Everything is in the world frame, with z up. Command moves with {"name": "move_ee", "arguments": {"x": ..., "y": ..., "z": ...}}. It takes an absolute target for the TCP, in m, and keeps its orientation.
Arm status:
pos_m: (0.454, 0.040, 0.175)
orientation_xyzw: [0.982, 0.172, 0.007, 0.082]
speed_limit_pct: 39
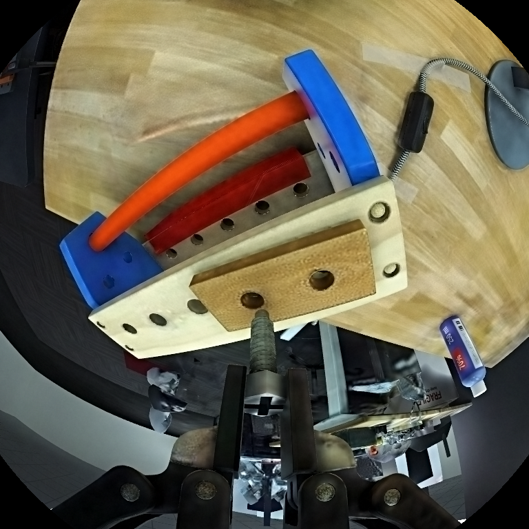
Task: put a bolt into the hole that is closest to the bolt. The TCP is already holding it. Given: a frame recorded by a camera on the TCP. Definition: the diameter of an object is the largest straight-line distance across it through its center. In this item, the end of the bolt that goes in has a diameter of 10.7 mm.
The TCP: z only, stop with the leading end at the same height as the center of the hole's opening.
{"name": "move_ee", "arguments": {"x": 0.454, "y": 0.040, "z": 0.170}}

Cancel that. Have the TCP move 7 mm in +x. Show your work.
Now at (0.454, 0.040, 0.175)
Move by (0.007, 0.000, 0.000)
x: 0.454 + 0.007 = 0.461
y: 0.040 + 0.000 = 0.040
z: 0.175 + 0.000 = 0.175
Final answer: {"name": "move_ee", "arguments": {"x": 0.461, "y": 0.040, "z": 0.175}}
